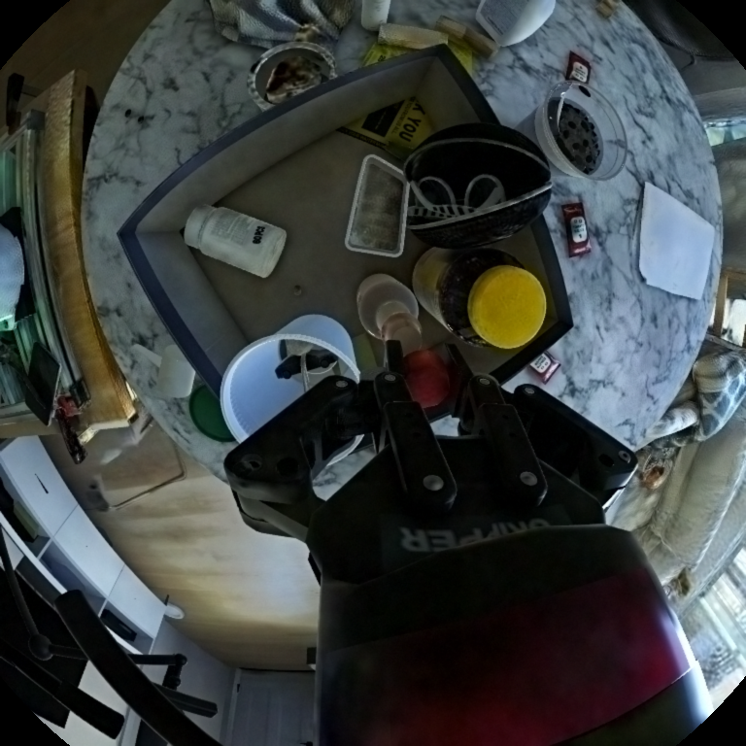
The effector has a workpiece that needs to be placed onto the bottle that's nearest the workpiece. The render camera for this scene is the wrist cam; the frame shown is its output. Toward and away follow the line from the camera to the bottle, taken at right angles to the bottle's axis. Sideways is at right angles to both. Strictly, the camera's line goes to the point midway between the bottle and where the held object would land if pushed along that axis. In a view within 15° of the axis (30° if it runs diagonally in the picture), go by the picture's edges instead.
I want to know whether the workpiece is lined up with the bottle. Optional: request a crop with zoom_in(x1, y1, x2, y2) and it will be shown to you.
zoom_in(360, 300, 460, 400)
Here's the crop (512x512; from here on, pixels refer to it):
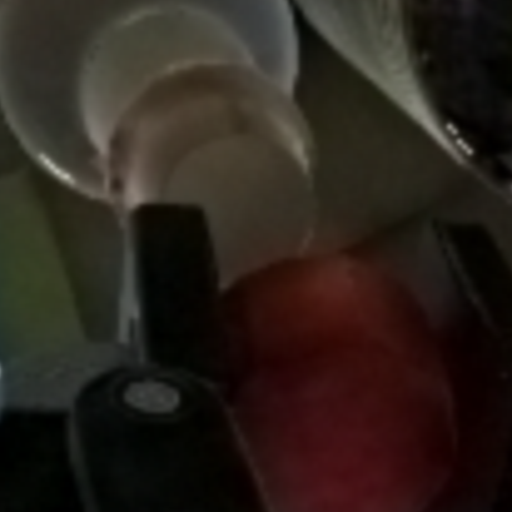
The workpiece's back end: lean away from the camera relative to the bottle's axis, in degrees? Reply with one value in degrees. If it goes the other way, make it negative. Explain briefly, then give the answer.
If it were straight, the workpiece would be seen about 25° from end-on
It's seen about 36° from end-on
Its back end leans 36 - 25 = 11° further from the camera, so its leading end points nearer to the camera
Answer: 11
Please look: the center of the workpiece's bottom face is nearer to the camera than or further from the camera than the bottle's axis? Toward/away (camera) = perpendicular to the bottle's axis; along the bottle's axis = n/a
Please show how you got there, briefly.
Leading end at x=310, y=361, bottle at x=236, y=211
Gap along the axis ≈ 29.8 mm
Pushed straight on, it lands at x=257, y=264
Its miss has a component of 56.0 px further from the camera
Scale that way ≈ 8.32 px/mm
Offset = 56.0 / 8.32 = 6.7 mm
Answer: further
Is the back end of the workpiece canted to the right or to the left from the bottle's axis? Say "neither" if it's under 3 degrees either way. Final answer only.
left
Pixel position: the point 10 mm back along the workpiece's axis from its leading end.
x=324, y=423
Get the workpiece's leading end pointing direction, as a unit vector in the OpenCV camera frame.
[-0.02, -0.58, 0.81]
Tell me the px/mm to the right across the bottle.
8.9
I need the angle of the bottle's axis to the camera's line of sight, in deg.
19 degrees
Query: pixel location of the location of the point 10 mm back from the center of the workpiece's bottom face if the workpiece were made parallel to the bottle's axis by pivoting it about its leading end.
x=331, y=401
